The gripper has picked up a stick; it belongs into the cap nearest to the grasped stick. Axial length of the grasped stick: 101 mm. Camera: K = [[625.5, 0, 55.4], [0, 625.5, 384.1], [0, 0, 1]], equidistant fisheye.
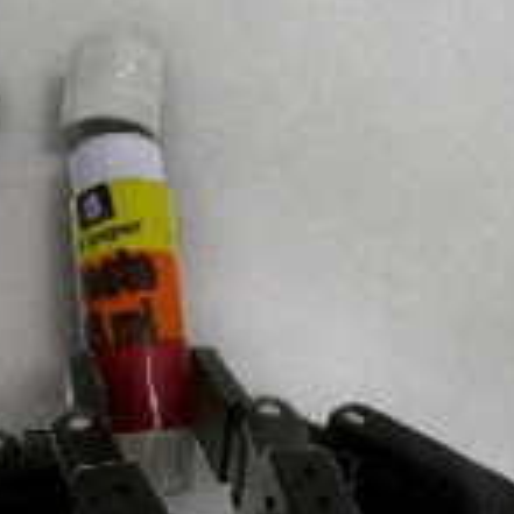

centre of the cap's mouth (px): x=108, y=137
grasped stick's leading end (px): x=114, y=149
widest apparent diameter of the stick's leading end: 81 px
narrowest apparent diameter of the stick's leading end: 34 px
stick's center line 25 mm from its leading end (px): x=123, y=226
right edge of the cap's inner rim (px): x=153, y=141
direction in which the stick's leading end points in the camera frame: [-0.08, -0.99, 0.07]
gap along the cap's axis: 4 mm
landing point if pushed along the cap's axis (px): x=115, y=137
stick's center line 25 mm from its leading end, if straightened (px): x=108, y=227

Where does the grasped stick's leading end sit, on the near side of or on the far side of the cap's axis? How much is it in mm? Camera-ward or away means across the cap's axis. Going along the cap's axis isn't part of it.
Can't tell exactly from this view: probably between 7 mm to the near side and 5 mm to the far side. I'd look again from closer, or from another side.

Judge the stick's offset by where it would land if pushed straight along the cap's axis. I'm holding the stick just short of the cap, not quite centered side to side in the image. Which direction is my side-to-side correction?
Leftward.

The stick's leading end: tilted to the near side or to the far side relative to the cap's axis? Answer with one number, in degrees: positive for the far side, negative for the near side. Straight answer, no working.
+3

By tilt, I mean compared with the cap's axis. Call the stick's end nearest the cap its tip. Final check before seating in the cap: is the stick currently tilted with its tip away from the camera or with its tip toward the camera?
It is tilted with its tip 3° away from the camera.
